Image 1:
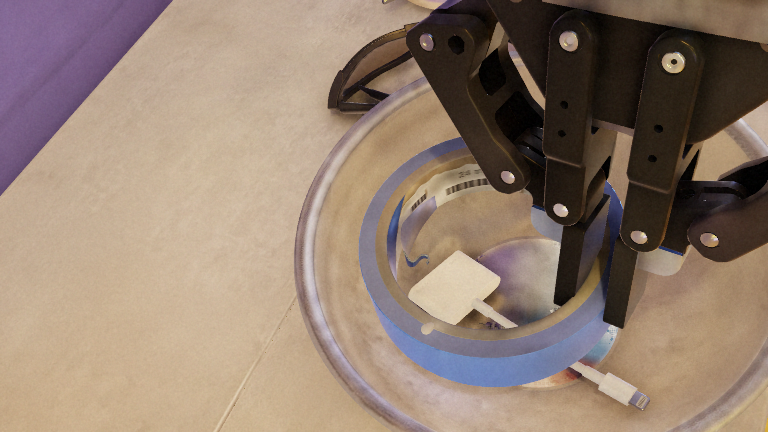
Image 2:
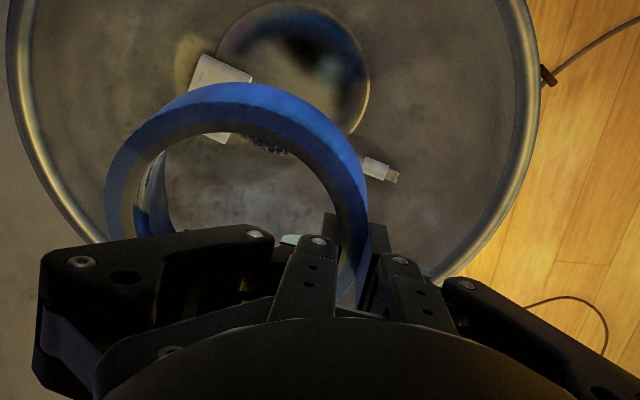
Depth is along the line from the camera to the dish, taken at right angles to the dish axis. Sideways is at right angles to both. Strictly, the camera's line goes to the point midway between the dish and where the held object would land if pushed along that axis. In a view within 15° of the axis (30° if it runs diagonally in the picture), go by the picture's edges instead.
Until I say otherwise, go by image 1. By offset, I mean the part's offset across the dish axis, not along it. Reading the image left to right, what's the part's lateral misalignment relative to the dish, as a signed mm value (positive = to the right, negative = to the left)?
-16 mm
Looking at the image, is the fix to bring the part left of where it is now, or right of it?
The fix is to bring it right.
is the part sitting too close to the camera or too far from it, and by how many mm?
too close to the camera, 21 mm
